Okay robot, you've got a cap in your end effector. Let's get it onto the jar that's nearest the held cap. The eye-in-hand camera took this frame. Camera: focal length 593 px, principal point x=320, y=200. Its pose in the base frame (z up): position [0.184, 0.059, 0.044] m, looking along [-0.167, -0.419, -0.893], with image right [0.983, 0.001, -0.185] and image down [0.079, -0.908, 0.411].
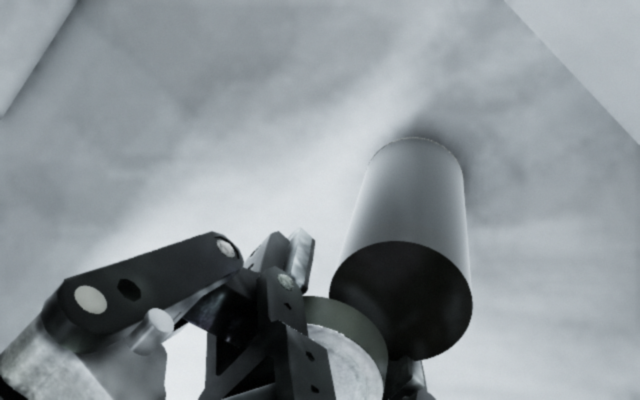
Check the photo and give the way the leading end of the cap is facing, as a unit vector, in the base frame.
[0.02, 0.08, -1.00]

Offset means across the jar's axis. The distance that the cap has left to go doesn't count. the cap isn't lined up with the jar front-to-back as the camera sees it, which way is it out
back, away from the camera
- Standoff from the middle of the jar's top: 3.0 mm
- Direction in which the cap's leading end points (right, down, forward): [0.20, -0.48, 0.85]

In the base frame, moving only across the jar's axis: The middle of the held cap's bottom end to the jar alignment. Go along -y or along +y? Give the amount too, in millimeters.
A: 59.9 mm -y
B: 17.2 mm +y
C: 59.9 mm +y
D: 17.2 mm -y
B
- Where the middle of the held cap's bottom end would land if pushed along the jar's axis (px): x=321, y=344
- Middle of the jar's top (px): x=399, y=304
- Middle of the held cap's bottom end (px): x=319, y=350

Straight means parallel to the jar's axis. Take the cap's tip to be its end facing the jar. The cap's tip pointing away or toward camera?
toward
